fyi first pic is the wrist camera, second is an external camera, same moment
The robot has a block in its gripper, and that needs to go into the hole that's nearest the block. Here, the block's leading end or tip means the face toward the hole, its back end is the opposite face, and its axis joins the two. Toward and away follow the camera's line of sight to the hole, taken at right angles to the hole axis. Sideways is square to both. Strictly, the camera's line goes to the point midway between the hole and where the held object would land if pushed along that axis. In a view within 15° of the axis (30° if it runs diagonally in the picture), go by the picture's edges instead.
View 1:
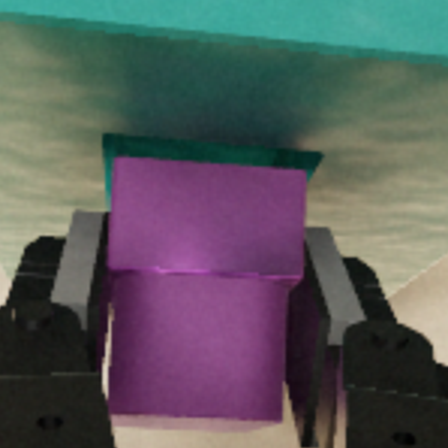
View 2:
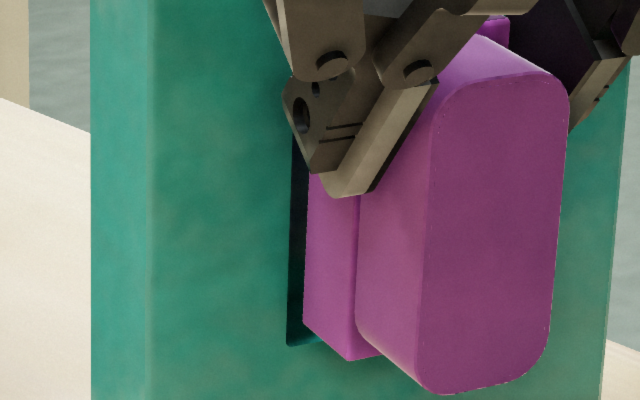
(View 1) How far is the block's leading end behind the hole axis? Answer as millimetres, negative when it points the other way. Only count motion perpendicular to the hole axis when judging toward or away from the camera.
-3
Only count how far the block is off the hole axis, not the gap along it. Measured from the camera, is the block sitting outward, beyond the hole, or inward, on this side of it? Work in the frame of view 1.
Inward
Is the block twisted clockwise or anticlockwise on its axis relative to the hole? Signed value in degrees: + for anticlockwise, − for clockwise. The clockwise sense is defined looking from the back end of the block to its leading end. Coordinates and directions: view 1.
0
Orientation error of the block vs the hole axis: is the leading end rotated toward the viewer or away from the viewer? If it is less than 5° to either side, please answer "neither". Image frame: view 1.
neither
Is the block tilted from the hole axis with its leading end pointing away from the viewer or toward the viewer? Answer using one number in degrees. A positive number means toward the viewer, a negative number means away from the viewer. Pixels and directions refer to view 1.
+1
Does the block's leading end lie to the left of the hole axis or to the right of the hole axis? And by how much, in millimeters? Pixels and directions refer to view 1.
0 mm
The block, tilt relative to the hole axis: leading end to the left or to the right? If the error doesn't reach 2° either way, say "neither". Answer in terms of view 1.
neither
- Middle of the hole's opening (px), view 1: (199, 203)
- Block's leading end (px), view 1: (197, 213)
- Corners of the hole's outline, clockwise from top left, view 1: (101, 132), (326, 152), (265, 252), (109, 240)
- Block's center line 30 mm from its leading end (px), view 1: (189, 373)
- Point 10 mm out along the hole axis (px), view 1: (196, 255)
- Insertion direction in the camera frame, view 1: [0.05, -0.98, 0.20]
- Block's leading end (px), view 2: (380, 159)
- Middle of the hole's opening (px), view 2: (374, 168)
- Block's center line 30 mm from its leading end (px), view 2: (464, 218)
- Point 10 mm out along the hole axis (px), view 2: (400, 186)
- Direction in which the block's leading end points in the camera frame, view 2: [-0.48, -0.36, 0.80]
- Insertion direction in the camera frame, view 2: [-0.46, -0.34, 0.82]
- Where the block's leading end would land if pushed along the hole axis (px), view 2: (373, 154)
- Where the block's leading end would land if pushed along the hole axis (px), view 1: (198, 199)
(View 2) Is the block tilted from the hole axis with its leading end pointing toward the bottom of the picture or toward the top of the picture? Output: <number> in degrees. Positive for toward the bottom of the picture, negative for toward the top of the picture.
-1
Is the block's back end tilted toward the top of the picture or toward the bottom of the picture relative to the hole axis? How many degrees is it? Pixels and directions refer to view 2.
Down, 1°
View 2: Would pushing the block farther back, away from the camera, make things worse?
No
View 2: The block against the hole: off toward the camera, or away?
toward the camera
